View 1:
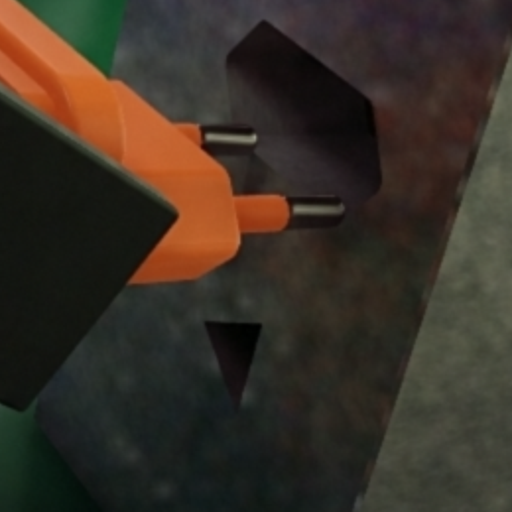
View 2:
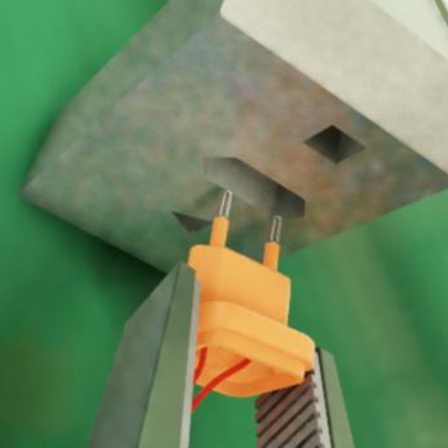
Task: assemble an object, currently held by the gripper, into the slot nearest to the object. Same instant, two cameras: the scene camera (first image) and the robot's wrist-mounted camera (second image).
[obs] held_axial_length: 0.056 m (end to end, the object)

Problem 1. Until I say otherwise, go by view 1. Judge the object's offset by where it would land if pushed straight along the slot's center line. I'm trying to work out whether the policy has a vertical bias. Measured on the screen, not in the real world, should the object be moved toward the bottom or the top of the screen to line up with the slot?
Top
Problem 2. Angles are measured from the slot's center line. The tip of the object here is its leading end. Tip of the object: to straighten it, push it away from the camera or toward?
Toward
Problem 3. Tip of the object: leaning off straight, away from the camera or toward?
Away
